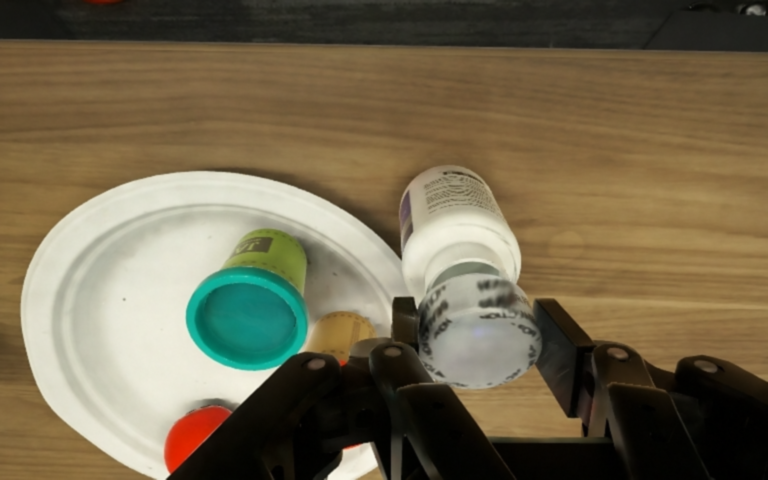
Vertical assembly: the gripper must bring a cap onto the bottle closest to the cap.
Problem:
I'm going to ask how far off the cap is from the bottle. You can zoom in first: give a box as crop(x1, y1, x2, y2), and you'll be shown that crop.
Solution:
crop(350, 210, 540, 400)
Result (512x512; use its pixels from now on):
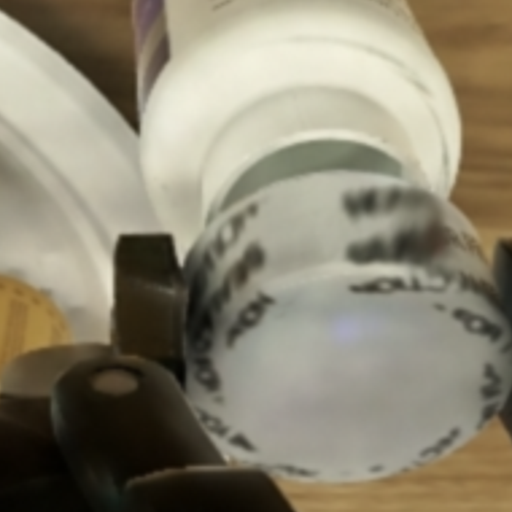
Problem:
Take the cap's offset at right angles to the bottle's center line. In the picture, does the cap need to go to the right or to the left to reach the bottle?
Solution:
It needs to go to the right.
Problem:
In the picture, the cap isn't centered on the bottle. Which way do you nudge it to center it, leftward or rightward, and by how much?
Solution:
Rightward, 0.6 mm
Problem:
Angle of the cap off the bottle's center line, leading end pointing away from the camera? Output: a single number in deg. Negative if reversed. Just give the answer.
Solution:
-11.5
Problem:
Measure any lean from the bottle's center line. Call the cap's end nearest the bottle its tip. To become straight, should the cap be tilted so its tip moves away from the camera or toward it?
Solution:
It should be tilted so its tip moves away from the camera.
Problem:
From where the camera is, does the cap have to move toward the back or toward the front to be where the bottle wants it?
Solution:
front
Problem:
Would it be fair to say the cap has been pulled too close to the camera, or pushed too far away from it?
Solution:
pushed
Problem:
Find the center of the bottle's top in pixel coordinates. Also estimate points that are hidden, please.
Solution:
(322, 234)
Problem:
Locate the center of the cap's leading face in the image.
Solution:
(327, 275)
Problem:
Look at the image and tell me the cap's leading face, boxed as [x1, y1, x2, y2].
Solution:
[178, 164, 480, 372]
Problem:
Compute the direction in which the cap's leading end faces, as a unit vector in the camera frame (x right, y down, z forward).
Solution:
[-0.01, -0.62, 0.79]
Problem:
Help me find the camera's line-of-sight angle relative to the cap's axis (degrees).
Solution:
47.3°
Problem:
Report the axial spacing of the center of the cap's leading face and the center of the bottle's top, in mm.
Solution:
6.1 mm
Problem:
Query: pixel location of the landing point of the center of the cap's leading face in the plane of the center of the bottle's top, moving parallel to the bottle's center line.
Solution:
(321, 249)
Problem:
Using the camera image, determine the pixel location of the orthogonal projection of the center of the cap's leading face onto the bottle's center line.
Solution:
(329, 261)
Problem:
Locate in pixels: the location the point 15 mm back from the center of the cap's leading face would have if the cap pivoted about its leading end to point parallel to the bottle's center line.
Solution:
(347, 349)
